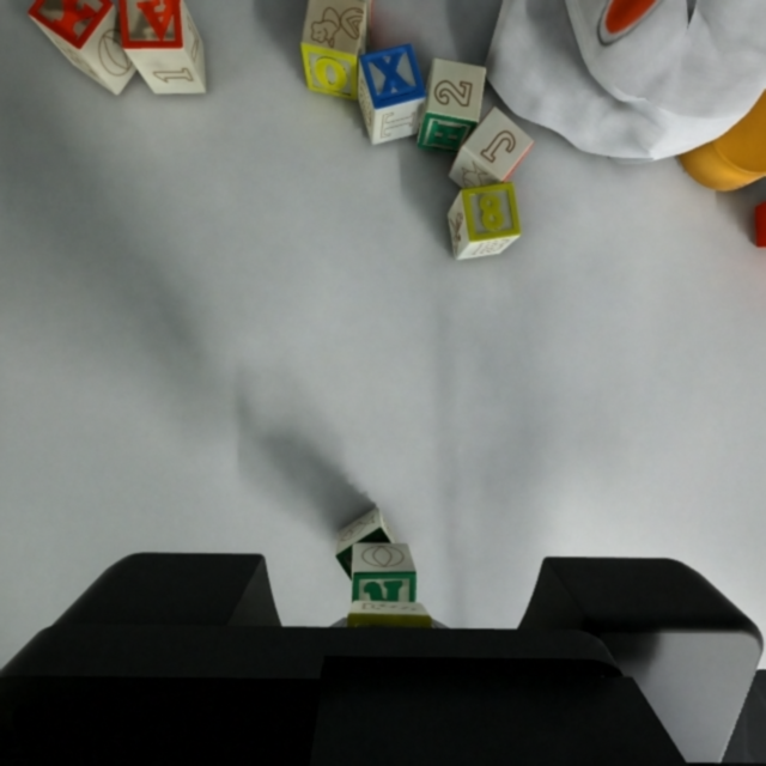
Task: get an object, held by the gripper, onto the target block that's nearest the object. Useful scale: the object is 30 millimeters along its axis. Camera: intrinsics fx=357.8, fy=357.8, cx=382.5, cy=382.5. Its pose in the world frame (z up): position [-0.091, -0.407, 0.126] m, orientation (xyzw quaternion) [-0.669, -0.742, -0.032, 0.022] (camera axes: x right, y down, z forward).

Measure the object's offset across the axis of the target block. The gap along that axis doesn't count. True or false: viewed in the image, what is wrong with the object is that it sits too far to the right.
False
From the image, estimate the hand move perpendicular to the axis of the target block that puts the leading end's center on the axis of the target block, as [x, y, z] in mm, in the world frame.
[-4.2, -0.1, 0.0]
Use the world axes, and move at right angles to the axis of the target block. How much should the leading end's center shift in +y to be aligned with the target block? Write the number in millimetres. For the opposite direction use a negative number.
0
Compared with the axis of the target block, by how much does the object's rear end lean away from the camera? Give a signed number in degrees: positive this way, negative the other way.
-25
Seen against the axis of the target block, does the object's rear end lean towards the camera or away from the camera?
towards
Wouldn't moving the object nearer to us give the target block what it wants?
Yes
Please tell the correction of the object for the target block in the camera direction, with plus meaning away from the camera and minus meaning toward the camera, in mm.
-4 mm
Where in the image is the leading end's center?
(386, 643)
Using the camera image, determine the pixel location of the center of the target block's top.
(384, 604)
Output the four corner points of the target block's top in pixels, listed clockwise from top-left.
(352, 572), (417, 571), (415, 635), (350, 637)
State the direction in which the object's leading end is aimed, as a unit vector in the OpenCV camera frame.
[-0.01, 0.40, 0.91]
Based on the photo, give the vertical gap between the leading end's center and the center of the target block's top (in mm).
19 mm
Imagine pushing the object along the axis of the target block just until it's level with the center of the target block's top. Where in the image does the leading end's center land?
(383, 613)
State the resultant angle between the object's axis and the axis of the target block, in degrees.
25°
